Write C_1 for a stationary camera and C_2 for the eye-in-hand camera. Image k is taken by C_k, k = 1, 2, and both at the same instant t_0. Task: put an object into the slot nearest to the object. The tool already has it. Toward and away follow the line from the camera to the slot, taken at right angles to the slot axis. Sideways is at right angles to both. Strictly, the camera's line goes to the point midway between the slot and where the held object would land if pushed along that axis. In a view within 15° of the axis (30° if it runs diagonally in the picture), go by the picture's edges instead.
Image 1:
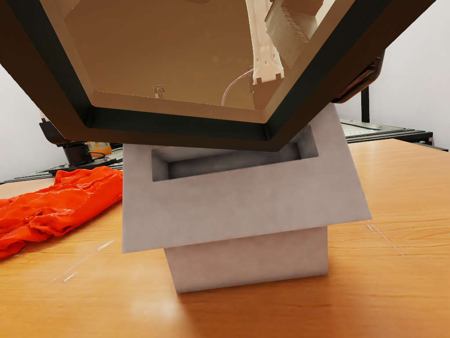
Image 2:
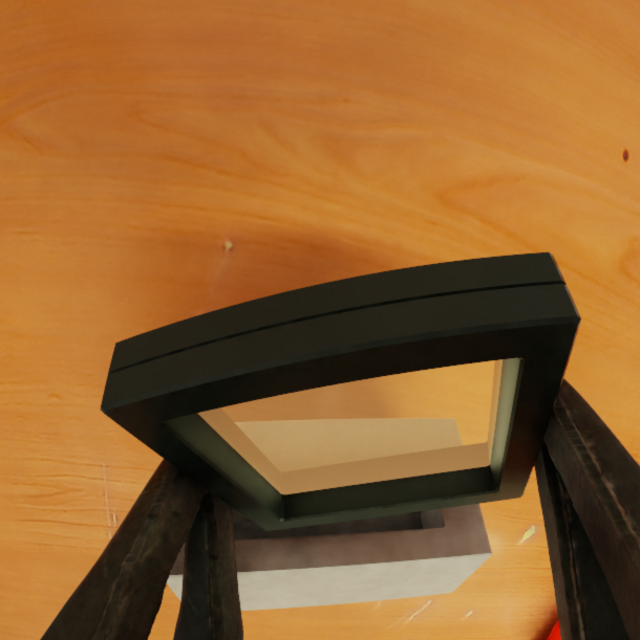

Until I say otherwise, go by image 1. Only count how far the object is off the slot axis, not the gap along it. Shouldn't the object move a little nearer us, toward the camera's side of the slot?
Yes
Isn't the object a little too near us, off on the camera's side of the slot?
No
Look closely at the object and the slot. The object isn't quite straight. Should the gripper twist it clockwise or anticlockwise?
anticlockwise
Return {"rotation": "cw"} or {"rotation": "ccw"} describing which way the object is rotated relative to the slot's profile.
{"rotation": "cw"}
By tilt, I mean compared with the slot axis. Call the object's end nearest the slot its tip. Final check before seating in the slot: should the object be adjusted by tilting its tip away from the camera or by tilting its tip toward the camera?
It should be adjusted by tilting its tip 2° away from the camera.
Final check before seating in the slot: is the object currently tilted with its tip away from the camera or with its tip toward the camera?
It is tilted with its tip 2° toward the camera.
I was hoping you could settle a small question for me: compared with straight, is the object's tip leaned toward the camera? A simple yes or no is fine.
Yes
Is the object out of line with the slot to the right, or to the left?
left
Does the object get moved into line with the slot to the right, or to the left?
right
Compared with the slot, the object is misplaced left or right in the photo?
Left
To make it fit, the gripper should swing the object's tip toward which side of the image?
Right
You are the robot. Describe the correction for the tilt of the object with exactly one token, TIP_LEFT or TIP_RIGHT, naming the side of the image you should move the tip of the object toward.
TIP_RIGHT
